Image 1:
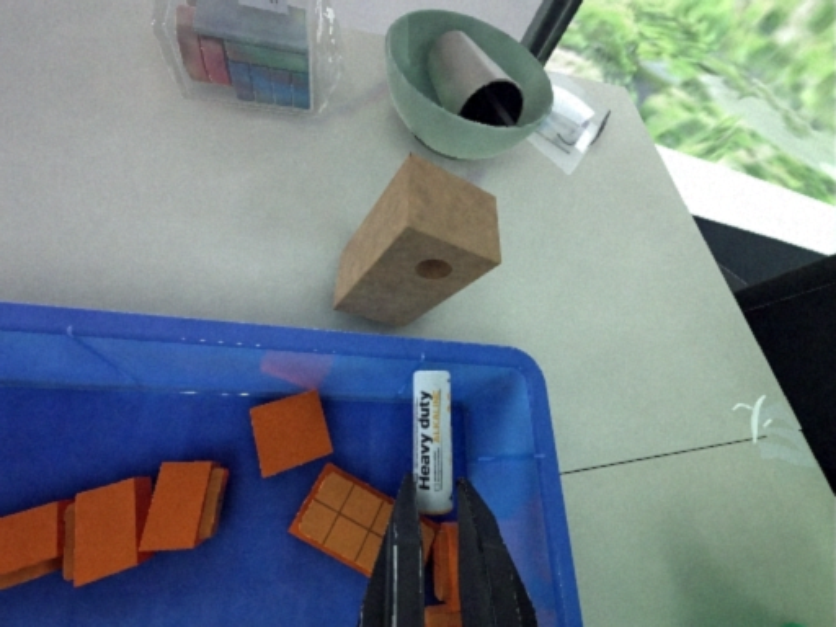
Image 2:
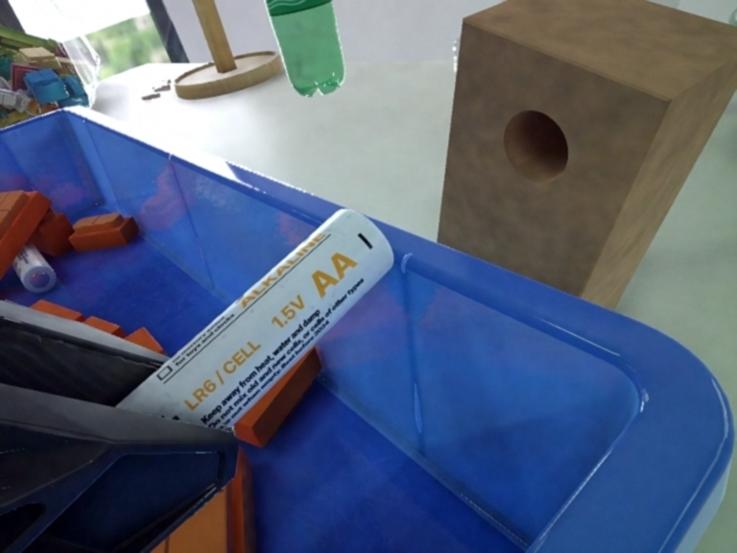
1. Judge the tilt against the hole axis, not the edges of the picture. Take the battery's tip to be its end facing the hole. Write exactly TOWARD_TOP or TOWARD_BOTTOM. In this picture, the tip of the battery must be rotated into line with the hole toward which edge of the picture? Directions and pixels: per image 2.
TOWARD_BOTTOM
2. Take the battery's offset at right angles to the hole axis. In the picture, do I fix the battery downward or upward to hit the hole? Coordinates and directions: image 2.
Fix it downward in the picture.
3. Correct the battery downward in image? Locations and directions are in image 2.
Yes
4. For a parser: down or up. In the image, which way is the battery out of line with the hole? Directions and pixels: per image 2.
up
